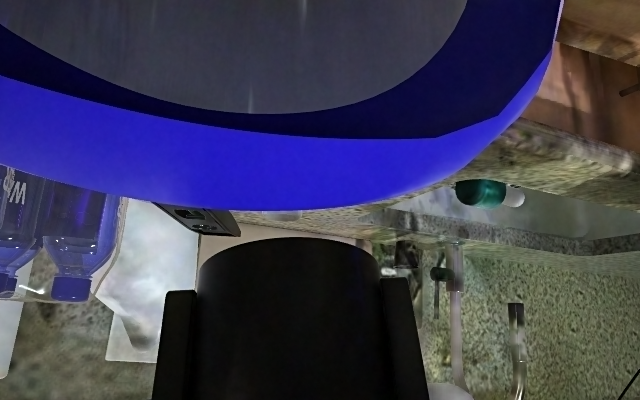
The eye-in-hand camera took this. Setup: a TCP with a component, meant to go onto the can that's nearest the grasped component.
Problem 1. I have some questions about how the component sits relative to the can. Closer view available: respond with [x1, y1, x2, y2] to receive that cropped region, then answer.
[90, 120, 370, 400]
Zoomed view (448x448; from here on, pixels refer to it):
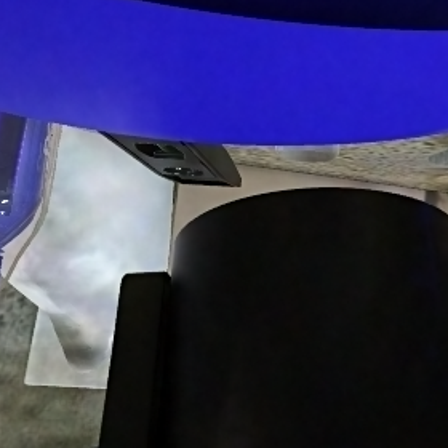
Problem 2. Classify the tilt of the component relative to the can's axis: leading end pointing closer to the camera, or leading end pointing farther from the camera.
farther
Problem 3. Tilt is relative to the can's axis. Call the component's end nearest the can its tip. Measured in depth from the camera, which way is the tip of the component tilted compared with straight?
Away from the camera
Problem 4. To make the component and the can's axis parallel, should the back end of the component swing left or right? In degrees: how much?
left, 5°
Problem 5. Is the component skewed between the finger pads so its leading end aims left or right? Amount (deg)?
0°
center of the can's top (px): (306, 156)
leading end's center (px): (320, 250)
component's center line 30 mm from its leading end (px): (324, 428)
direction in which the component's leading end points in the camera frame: [-0.06, -0.85, 0.52]
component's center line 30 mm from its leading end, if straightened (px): (308, 428)
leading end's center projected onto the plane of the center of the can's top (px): (326, 158)
